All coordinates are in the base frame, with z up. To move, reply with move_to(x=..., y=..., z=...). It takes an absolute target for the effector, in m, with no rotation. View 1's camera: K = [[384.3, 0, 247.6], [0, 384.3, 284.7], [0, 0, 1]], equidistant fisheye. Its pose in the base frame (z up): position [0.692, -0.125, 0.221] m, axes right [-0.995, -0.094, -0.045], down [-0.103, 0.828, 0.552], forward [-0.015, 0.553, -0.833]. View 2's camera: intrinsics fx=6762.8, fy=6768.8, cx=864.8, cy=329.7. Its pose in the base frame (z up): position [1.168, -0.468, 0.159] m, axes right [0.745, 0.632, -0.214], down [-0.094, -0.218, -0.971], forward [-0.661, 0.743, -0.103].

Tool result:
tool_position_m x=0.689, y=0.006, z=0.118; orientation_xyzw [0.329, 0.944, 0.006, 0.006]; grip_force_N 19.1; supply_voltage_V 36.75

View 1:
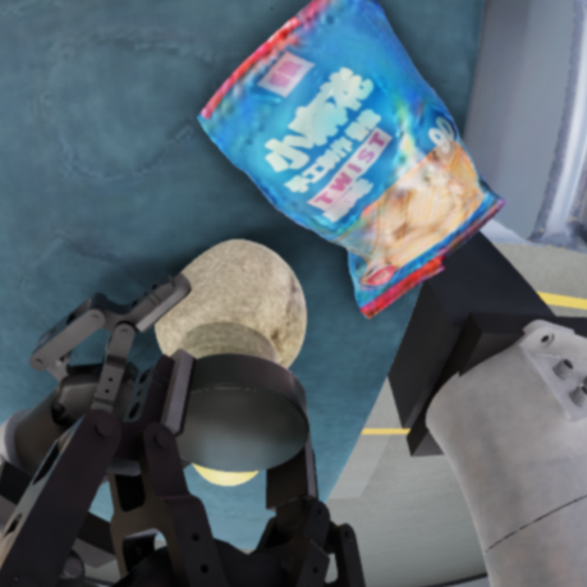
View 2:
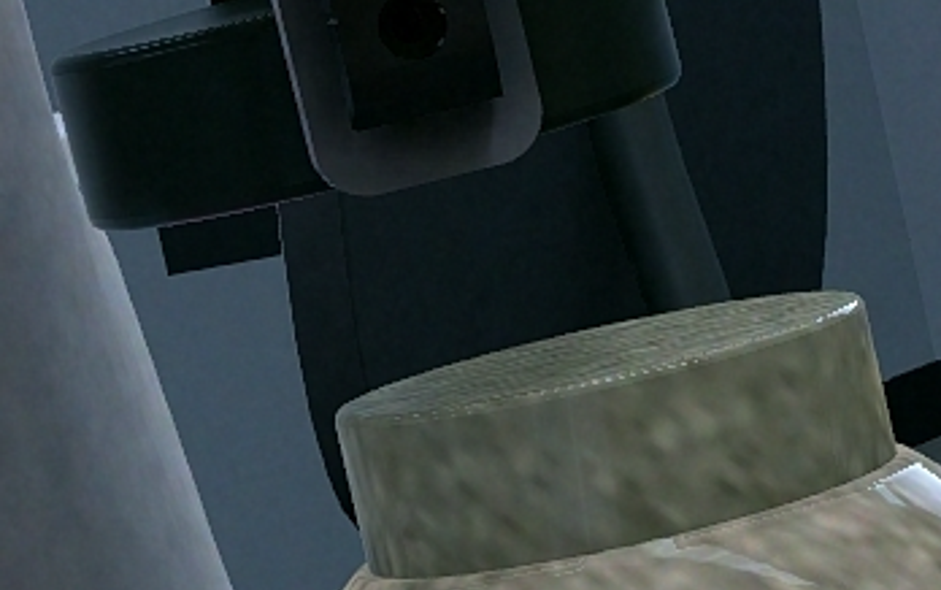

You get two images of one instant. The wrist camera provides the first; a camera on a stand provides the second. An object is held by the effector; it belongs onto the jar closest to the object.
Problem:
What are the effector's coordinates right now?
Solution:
x=0.689, y=0.006, z=0.118

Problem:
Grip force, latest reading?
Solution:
19.1 N

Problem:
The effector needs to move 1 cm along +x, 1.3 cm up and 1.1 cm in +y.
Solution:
move_to(x=0.699, y=0.017, z=0.131)
